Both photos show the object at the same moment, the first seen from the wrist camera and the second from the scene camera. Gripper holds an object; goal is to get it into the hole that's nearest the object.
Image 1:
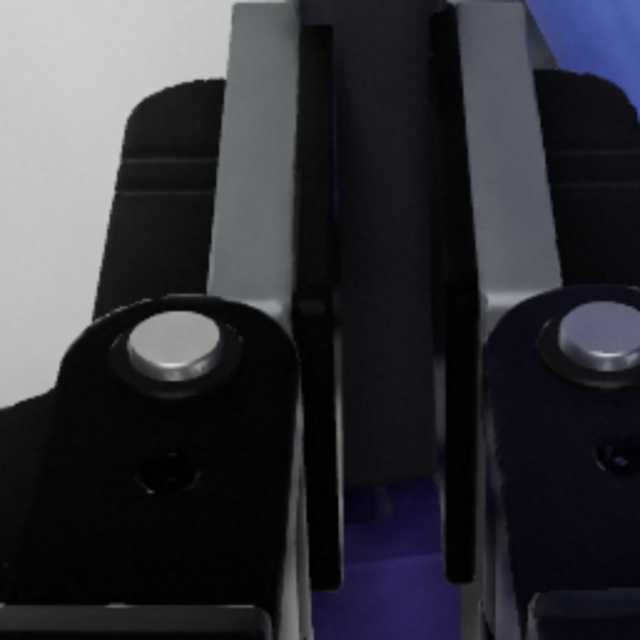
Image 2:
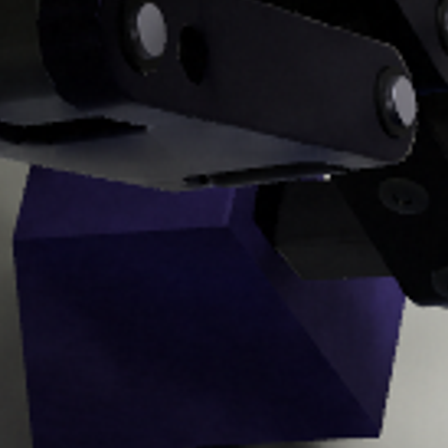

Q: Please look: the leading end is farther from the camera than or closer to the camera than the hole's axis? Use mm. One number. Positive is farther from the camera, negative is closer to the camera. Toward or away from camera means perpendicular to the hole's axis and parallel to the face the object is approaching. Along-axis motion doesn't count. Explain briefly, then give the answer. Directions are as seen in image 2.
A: Image 2: leading end at (291, 231), hole at (277, 199)
Image 1: leading end at (376, 455), hole at (312, 488)
Let g be the gap along the axis, d the offset away from image 2's camera, and s the offset downward in image 2
s ≈ 3.7 mm
In image 2 it looks 1.3 mm out along the axis: 0.91 g + 0.41 d = 1.3
In image 1 it looks 5.1 mm across the axis (right is positive): -0.65 d + 0.76 s = 5.1
Solving: g = 3.0 mm, d = -3.5 mm
So: -3.5
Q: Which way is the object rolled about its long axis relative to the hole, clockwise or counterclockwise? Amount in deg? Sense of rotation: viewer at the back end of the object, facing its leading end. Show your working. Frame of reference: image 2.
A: Across its leading end, its midline runs from (285, 264) to (297, 198)
Matched to the hole, that would run from (285, 264) to (297, 199)
So it's rolled about 2° counterclockwise
So: Counterclockwise, 2°
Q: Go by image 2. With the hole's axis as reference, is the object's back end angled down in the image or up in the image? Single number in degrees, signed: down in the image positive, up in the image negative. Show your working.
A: Leading end at (291, 231)
10 mm back along its center line: (374, 224)
If it were straight, that would be at (374, 226)
The difference has a component of 1.4 px up in the image
At about 9.05 px/mm, that's 1.4 / 9.05 = 0.2 mm
Its back end leans asin(0.2 / 10) = 1° that way, so its leading end points down in the image
So: -1
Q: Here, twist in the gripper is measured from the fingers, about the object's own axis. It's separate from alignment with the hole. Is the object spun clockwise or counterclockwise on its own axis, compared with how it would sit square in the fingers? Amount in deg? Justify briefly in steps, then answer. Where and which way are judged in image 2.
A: Across its leading end, its midline runs from (285, 264) to (297, 198)
Square in the fingers, that would run from (283, 260) to (300, 203)
So it's rolled about 11° counterclockwise
So: Counterclockwise, 11°
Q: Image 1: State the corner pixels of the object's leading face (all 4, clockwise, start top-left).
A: (313, 431), (418, 417), (442, 479), (332, 495)
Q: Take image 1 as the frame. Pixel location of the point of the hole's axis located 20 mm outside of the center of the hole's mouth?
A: (303, 267)
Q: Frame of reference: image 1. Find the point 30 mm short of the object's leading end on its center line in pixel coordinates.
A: (365, 109)
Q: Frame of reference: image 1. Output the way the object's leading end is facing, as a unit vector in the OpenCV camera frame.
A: [0.02, 0.87, 0.50]
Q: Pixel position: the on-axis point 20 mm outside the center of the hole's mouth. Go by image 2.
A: (442, 188)
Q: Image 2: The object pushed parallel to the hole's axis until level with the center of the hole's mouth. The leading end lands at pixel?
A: (266, 233)
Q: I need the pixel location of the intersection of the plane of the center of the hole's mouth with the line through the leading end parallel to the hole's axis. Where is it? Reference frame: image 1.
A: (377, 487)
